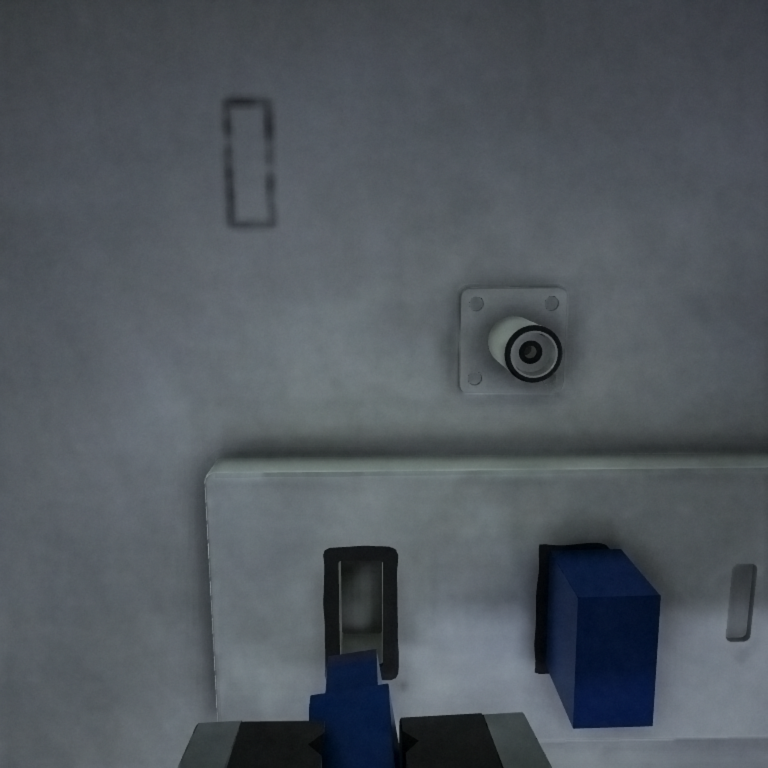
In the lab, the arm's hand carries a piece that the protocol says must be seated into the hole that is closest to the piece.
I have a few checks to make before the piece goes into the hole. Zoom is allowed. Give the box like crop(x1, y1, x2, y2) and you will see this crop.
crop(160, 388, 540, 768)
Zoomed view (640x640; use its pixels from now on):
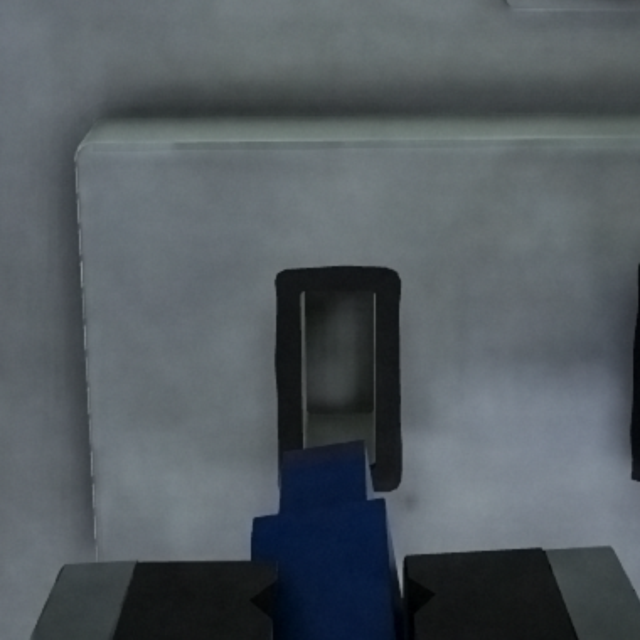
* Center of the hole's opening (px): (338, 381)
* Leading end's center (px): (342, 545)
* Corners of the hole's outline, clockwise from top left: (299, 290), (375, 289), (376, 470), (302, 471)
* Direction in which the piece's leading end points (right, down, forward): [-0.03, -0.21, 0.98]
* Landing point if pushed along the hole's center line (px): (343, 398)

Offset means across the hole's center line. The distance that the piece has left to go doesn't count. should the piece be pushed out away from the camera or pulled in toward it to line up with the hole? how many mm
pulled in toward the camera, 2 mm

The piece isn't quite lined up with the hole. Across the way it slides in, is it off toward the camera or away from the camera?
away

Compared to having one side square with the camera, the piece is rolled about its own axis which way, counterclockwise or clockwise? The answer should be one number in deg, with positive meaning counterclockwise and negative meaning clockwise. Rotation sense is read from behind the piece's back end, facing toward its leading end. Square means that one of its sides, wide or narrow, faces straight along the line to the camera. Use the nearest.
9

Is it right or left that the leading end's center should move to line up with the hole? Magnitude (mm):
Left, 1 mm

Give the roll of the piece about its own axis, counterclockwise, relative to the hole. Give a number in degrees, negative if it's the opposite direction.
9

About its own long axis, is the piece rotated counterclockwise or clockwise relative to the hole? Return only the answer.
Counterclockwise
